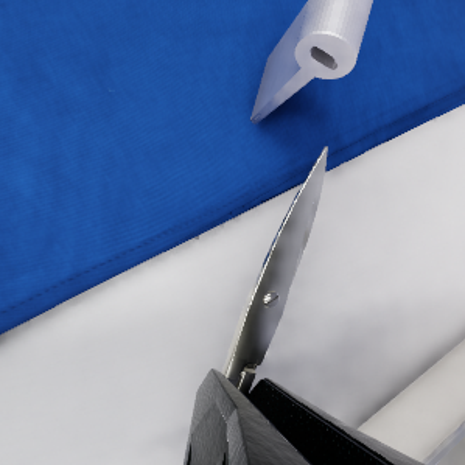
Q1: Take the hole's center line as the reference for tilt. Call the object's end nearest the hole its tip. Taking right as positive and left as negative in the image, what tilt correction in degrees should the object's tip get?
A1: -5°

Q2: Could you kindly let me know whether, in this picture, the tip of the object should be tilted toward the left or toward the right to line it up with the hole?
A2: The tip should be tilted toward the left.

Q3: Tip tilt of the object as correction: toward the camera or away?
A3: As correction, the tip should be tilted 4° away from the camera.

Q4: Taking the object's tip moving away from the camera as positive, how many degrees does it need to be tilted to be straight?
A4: 4°

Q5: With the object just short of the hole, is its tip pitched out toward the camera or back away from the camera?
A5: Out toward the camera

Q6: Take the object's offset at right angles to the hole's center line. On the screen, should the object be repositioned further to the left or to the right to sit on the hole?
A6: It should be repositioned further to the left.

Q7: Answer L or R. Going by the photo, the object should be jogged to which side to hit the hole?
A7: L

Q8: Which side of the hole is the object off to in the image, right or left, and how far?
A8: Right, 7.5 mm

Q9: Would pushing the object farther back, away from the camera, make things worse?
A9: Yes

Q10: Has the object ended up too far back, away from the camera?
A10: Yes

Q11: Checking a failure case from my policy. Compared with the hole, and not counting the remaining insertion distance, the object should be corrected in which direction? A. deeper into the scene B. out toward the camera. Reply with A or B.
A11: B
